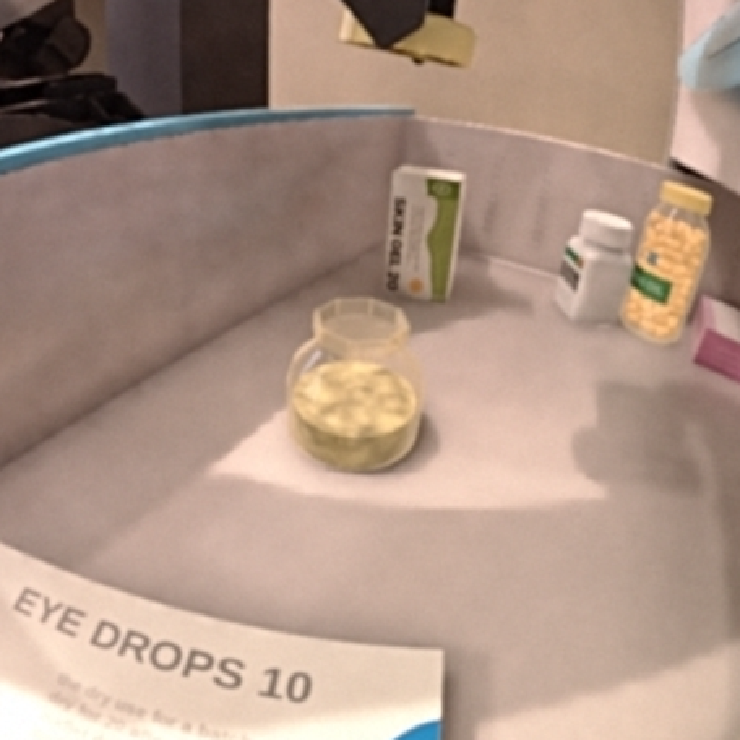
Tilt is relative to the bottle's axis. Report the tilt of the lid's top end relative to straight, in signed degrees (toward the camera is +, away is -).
+2°

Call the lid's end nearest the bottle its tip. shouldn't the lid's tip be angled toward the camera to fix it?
yes

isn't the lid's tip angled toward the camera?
no

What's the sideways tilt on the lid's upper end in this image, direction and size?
Right, 8°

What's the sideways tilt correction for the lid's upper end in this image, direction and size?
Left, 8°

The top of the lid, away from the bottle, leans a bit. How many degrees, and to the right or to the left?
8° to the right

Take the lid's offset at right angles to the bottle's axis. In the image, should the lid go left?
Yes

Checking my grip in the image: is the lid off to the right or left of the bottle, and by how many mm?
Right, 7.6 mm

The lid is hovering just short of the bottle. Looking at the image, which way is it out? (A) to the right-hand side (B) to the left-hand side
A
